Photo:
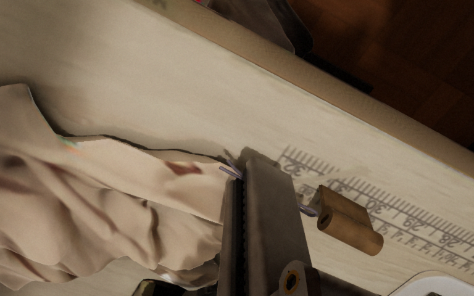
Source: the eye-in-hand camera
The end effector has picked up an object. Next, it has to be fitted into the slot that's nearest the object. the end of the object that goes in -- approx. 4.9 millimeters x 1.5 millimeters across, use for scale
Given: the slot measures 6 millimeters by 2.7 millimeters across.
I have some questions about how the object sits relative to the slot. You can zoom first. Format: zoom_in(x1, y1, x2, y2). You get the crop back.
zoom_in(270, 180, 370, 280)
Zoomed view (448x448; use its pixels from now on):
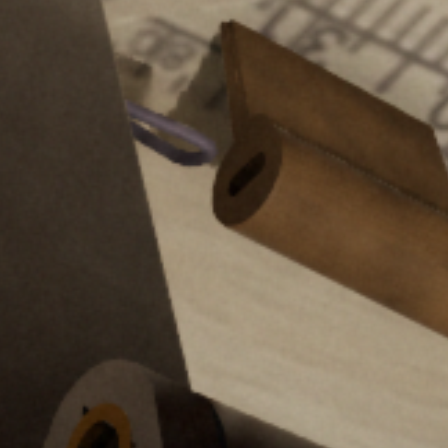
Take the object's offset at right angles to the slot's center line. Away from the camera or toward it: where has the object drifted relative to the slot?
Toward it
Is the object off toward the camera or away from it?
toward
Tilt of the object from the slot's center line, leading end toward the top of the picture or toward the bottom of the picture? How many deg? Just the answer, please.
0°
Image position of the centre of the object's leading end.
[211, 159]
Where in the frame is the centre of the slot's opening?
[246, 174]
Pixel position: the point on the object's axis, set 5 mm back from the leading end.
[172, 138]
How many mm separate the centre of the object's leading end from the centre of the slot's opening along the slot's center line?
5 mm
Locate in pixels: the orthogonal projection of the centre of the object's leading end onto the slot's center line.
[205, 152]
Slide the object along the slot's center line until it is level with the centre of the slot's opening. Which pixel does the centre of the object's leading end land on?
[253, 181]
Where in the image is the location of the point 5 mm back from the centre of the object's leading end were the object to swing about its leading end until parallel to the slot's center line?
[172, 139]
